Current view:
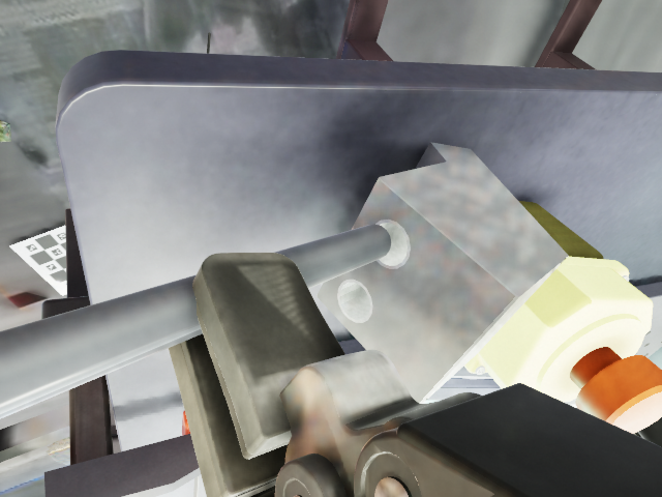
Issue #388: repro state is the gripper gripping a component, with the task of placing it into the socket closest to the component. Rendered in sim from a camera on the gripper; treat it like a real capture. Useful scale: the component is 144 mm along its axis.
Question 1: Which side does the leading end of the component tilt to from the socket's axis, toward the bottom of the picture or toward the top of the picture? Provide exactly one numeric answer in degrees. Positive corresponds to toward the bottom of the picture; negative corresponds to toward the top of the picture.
0.5

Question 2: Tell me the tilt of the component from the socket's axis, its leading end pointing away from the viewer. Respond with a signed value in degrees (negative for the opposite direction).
8.4

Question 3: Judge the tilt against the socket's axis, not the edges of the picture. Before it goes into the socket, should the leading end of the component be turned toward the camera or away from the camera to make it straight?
toward
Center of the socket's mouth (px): [388, 244]
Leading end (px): [378, 240]
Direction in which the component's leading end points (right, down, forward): [0.56, -0.19, 0.80]
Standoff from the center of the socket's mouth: 0.50 cm
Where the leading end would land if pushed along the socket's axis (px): [387, 237]
